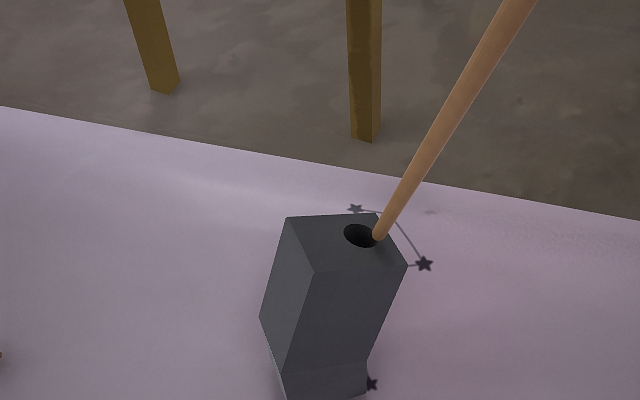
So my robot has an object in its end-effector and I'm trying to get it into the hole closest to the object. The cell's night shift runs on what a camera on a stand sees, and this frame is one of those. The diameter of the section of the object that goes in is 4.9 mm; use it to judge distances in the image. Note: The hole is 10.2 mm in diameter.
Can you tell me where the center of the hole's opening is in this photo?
(360, 235)

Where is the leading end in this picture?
(376, 236)

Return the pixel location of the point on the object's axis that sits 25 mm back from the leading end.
(413, 176)

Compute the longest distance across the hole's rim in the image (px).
36

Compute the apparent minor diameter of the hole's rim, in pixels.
22

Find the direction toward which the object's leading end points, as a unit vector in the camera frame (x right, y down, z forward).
[-0.32, 0.66, 0.68]

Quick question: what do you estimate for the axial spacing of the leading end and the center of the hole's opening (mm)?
1.8

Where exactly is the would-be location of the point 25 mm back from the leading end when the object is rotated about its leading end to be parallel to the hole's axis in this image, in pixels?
(404, 165)

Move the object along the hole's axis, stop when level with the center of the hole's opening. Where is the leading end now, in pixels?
(375, 241)

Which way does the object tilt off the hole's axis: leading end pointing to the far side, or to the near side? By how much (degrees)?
7 degrees to the far side

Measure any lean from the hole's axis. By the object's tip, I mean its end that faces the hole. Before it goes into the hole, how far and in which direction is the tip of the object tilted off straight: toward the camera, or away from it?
7° away from the camera

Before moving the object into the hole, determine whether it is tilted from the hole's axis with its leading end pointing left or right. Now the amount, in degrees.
7 degrees left

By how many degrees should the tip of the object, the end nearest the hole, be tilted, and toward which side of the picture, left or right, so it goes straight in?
7° to the right
